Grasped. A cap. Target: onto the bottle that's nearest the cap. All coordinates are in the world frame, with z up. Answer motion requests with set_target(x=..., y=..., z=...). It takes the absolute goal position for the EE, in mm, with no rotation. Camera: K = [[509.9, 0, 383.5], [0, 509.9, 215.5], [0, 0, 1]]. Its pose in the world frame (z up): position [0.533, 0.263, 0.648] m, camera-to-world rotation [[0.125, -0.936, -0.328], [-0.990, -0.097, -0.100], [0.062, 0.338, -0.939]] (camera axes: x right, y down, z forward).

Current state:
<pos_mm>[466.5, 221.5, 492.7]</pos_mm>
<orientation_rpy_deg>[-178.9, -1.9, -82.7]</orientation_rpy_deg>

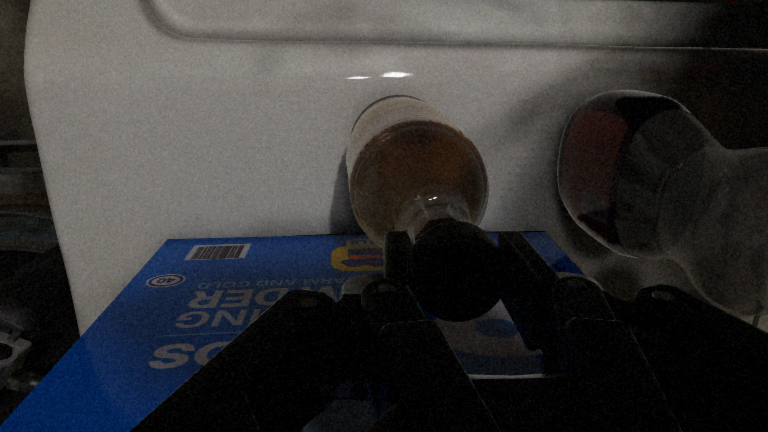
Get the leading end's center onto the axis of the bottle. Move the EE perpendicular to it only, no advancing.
set_target(x=464.5, y=220.6, z=492.7)
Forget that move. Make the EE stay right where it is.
set_target(x=466.5, y=221.5, z=492.7)
